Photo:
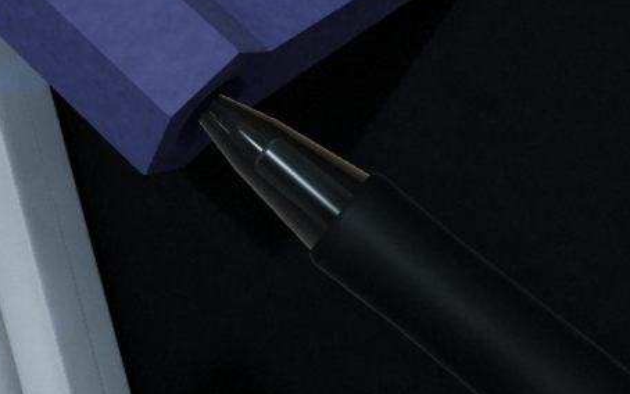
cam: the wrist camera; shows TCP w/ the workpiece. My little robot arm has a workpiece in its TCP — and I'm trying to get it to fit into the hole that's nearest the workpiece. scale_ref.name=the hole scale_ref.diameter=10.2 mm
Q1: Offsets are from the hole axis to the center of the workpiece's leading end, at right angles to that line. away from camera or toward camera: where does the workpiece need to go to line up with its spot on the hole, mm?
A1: away from camera, 5 mm

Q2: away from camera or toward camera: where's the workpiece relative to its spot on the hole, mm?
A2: toward camera, 5 mm

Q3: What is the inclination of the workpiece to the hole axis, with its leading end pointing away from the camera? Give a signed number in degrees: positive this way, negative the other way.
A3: -9

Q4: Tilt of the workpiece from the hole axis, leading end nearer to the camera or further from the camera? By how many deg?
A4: Nearer, 9°

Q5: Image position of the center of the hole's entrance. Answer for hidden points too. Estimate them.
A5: (210, 112)

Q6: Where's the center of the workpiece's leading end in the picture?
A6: (210, 108)

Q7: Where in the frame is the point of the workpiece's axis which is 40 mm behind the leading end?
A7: (527, 358)

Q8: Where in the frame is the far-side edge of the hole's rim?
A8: (220, 121)

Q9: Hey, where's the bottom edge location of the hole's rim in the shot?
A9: (177, 147)

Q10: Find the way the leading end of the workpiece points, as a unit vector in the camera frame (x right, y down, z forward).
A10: [-0.78, -0.61, 0.16]

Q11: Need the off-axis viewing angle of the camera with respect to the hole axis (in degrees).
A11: 74°

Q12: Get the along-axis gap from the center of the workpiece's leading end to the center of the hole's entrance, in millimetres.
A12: 1 mm

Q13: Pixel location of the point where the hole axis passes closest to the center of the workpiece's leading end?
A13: (217, 118)

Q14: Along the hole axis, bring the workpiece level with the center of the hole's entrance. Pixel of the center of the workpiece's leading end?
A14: (202, 101)
